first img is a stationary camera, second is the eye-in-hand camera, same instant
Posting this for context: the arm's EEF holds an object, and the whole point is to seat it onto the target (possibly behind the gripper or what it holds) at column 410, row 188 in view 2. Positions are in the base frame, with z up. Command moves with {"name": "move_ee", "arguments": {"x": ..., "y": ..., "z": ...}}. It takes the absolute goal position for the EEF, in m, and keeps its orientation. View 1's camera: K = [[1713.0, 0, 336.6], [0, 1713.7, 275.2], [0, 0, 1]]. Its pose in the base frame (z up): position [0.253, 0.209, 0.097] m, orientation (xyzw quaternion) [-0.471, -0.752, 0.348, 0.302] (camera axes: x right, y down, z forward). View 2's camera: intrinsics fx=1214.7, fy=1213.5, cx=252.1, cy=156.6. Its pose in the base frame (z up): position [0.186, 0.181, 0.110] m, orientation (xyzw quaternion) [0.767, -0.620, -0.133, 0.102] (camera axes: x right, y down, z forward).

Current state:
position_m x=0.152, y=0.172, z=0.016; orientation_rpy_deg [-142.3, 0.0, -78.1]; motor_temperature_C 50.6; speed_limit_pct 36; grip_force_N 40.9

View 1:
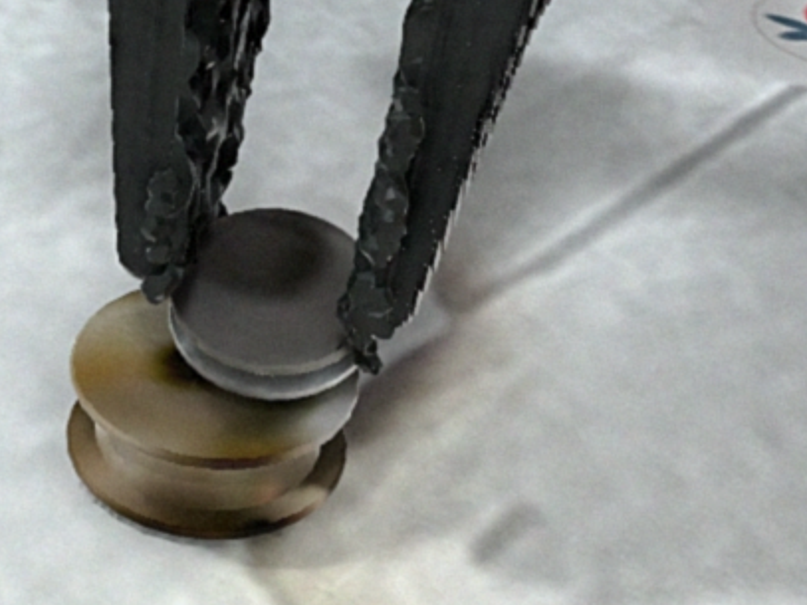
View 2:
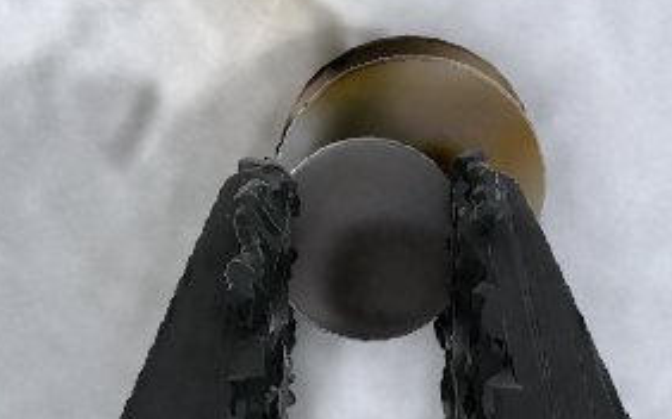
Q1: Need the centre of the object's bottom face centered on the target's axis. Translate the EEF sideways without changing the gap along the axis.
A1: {"name": "move_ee", "arguments": {"x": 0.156, "y": 0.169, "z": 0.016}}
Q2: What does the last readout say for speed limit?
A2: 36%
